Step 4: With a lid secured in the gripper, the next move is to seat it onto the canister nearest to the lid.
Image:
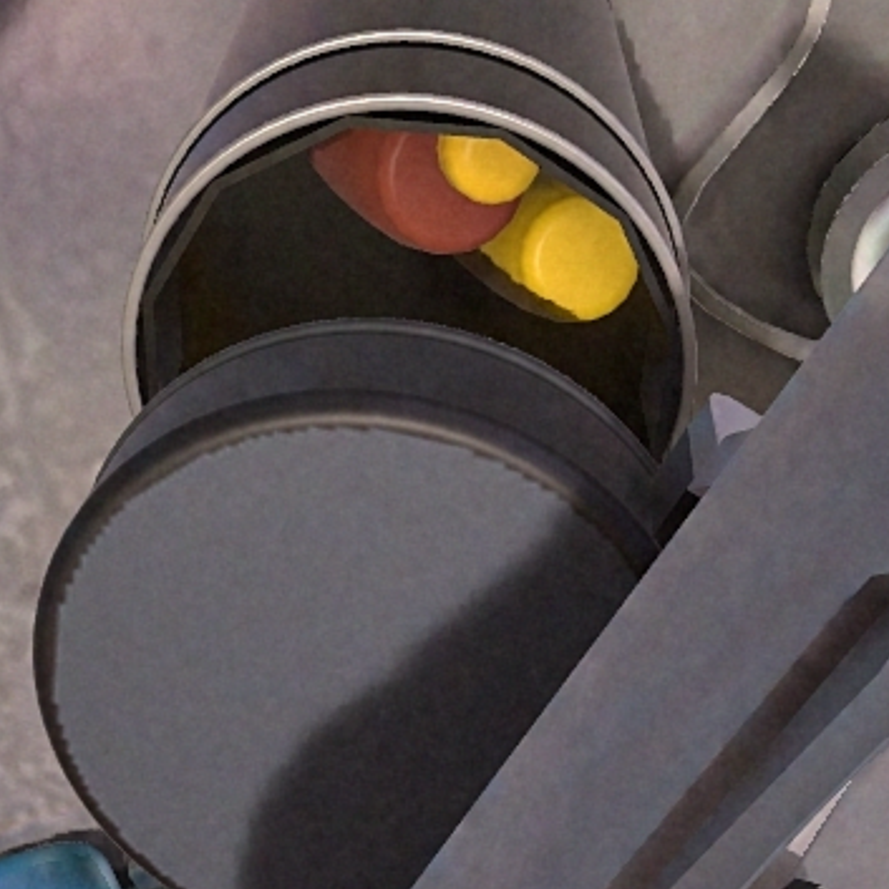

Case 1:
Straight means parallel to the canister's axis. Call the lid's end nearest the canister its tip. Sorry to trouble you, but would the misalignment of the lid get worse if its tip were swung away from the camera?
Yes
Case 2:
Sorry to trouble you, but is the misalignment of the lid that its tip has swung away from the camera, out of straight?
Yes
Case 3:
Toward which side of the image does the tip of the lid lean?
Right
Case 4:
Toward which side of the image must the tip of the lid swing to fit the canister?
Left
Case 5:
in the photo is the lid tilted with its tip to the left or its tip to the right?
right
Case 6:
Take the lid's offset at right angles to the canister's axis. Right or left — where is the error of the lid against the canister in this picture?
Left
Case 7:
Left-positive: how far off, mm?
1.0 mm
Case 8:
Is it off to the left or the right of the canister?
left
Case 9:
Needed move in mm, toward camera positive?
20.4 mm
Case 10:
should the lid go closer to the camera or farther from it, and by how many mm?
closer to the camera, 20.4 mm
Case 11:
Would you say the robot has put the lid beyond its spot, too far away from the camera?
Yes
